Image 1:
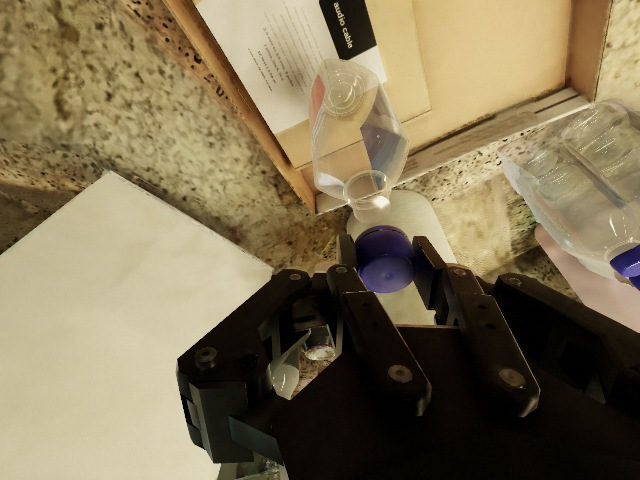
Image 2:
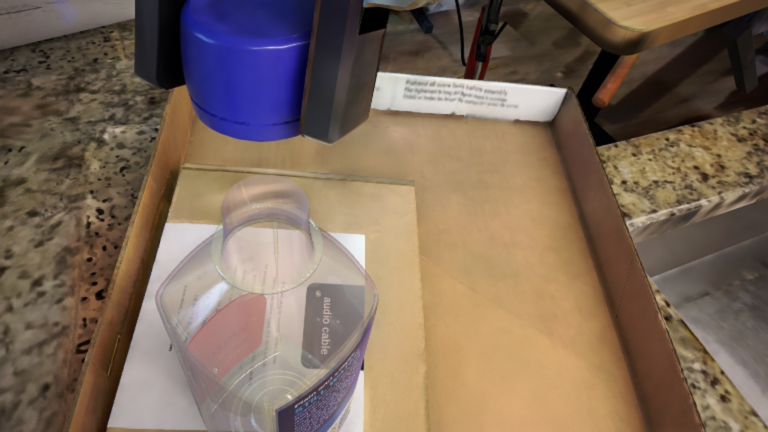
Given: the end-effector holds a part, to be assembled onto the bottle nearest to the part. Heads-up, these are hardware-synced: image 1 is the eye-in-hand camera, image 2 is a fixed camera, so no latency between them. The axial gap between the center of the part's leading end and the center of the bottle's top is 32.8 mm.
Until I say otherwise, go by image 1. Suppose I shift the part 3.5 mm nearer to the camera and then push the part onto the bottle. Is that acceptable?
Not yet. That move goes the wrong way. Swing the part's rear end 2 degrees to the right and 8 degrees further from the camera, pivoting on its leading end. Shift the part 3.5 mm further from the camera. Then slide it straight on.
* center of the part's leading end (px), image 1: (381, 246)
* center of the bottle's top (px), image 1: (372, 210)
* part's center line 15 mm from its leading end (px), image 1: (385, 265)
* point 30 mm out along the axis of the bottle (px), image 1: (381, 246)
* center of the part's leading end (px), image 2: (262, 102)
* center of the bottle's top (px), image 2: (265, 206)
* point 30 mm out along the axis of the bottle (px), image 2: (261, 122)
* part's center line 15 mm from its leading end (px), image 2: (259, 39)
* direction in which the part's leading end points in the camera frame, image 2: [-0.11, 0.71, 0.70]
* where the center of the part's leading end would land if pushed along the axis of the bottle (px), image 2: (267, 196)
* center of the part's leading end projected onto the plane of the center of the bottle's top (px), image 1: (370, 206)
